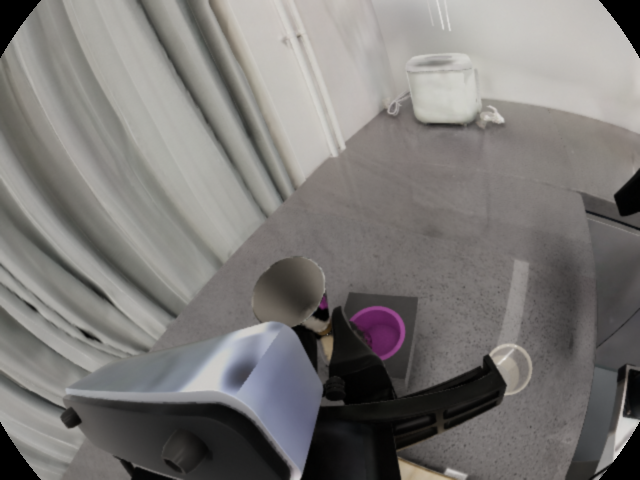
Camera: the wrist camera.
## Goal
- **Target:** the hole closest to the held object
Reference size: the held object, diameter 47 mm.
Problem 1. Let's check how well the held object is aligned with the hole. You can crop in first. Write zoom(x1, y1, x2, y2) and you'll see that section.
zoom(210, 210, 480, 480)
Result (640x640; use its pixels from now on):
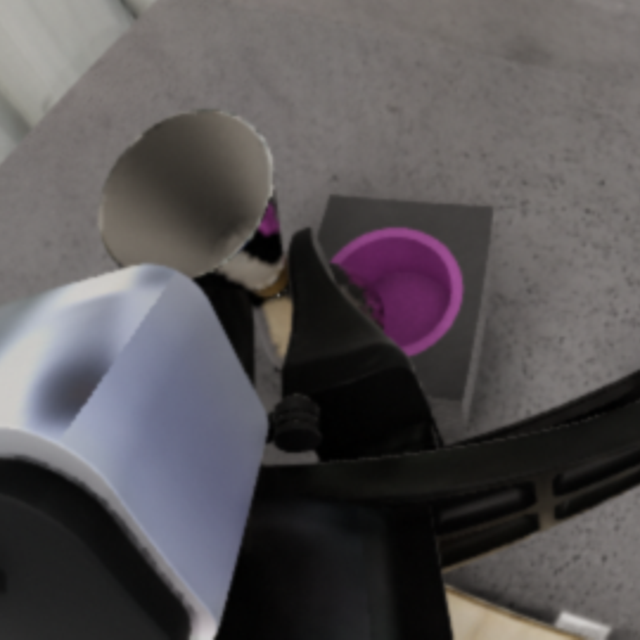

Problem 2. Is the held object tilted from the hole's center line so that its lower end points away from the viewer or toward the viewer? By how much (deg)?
6 deg away

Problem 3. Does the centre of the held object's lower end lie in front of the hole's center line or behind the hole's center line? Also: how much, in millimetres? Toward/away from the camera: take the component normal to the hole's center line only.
11.3 mm in front

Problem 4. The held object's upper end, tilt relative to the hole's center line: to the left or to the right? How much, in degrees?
4 deg left

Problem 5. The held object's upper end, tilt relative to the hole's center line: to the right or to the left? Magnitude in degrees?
4 deg left
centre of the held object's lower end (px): (321, 322)
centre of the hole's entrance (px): (389, 291)
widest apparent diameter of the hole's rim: 125 px
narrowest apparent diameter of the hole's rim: 110 px
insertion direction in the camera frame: [0.31, 0.69, 0.65]
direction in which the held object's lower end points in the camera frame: [0.35, 0.59, 0.73]
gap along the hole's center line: 25.2 mm
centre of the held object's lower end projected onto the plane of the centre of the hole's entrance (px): (336, 344)
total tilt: 7 deg
